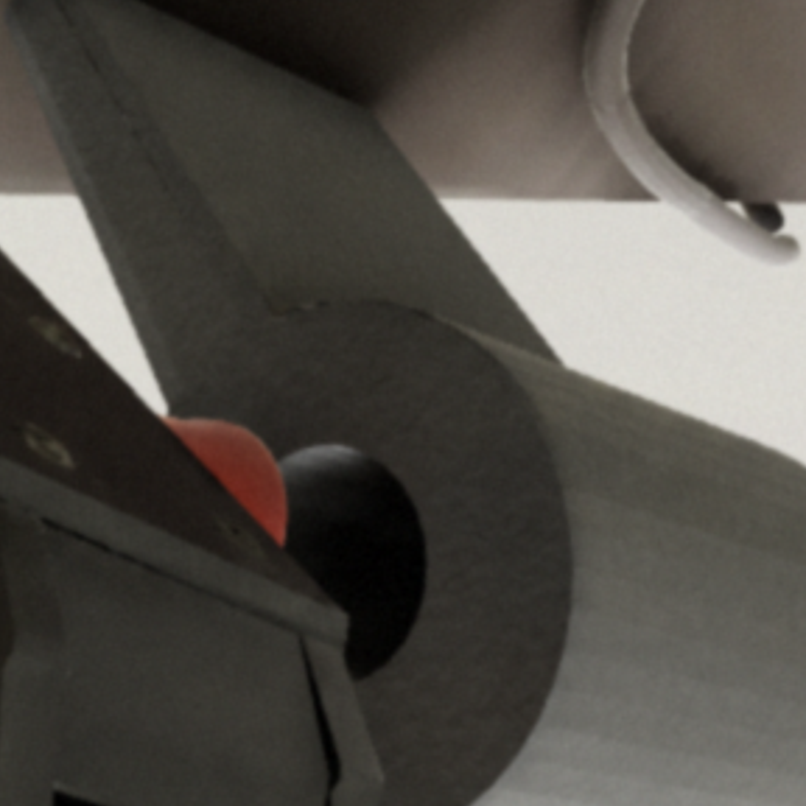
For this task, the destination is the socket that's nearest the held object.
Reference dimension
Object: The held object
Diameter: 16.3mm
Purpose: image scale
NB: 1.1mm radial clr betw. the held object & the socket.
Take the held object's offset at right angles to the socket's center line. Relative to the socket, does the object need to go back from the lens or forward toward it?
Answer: Forward toward the lens, 5 mm.

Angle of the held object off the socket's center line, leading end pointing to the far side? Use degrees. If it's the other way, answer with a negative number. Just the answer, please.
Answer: 0

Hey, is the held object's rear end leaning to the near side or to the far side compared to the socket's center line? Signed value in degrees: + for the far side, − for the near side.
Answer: 0

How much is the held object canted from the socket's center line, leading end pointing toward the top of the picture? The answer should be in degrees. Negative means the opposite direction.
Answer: -5

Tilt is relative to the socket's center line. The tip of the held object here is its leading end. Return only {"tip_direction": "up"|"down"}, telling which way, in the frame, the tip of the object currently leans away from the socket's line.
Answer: {"tip_direction": "down"}

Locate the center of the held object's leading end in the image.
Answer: (205, 525)

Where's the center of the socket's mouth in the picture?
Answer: (322, 564)

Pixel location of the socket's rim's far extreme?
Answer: (229, 540)

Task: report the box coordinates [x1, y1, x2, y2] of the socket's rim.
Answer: [228, 445, 426, 687]

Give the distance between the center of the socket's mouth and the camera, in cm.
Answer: 15.9 cm

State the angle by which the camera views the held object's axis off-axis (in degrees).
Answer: 40°

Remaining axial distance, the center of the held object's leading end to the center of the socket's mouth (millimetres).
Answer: 8 mm

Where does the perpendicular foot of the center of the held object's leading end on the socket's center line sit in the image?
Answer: (258, 548)

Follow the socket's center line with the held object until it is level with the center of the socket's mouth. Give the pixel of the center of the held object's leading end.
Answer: (268, 541)
